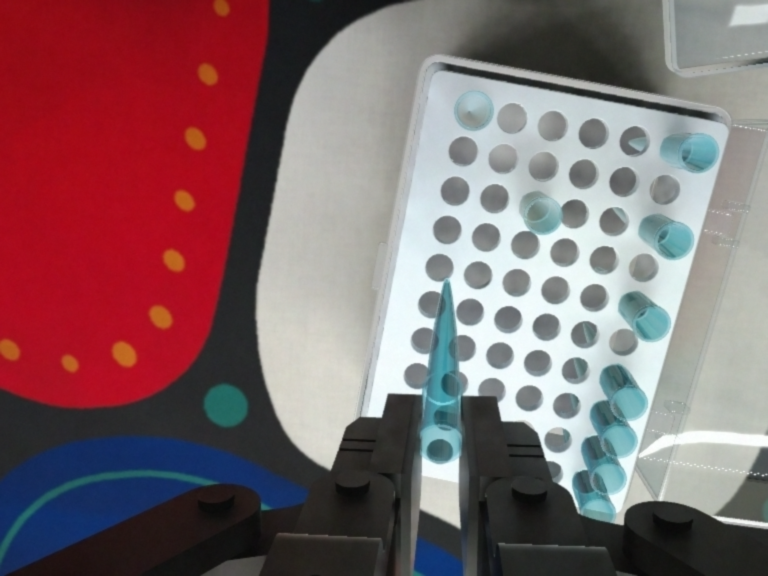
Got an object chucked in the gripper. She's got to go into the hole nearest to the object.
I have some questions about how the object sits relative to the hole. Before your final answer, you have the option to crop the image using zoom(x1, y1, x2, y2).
zoom(380, 230, 500, 350)
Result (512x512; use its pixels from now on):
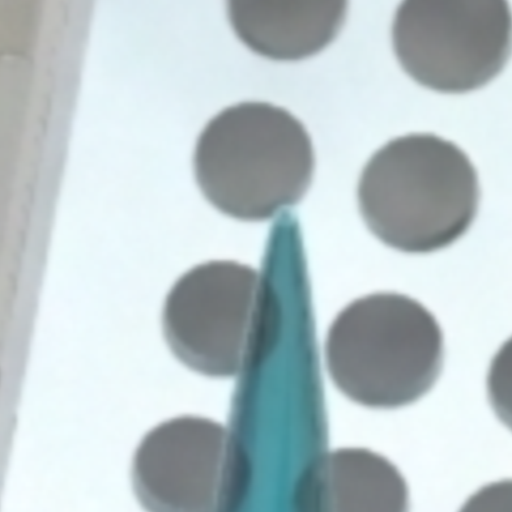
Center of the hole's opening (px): (254,160)
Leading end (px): (285,215)
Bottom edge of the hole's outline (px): (253,219)
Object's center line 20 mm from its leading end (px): (279,365)
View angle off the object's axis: 25 degrees
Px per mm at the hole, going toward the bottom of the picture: 15.5
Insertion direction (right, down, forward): [0.07, -0.23, 0.97]
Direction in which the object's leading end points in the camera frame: [0.09, -0.44, 0.90]
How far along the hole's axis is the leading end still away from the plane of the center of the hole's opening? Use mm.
Can't tell exactly from nearly end-on: probably 0 to 18 mm. A look from the side would settle it.
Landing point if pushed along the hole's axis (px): (285,203)
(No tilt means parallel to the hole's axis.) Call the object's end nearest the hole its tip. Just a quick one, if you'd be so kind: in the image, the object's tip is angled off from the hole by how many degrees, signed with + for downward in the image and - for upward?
-12°
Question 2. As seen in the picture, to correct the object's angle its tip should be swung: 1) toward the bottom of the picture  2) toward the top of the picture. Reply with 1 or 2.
1
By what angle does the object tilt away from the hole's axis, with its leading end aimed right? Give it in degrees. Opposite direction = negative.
+1
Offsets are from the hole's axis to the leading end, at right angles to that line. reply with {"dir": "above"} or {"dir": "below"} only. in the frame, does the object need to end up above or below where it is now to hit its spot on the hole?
{"dir": "above"}
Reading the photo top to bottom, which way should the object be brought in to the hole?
Toward the top
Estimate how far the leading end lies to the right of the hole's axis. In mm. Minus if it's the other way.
+2
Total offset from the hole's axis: 3 mm
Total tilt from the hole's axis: 12 degrees
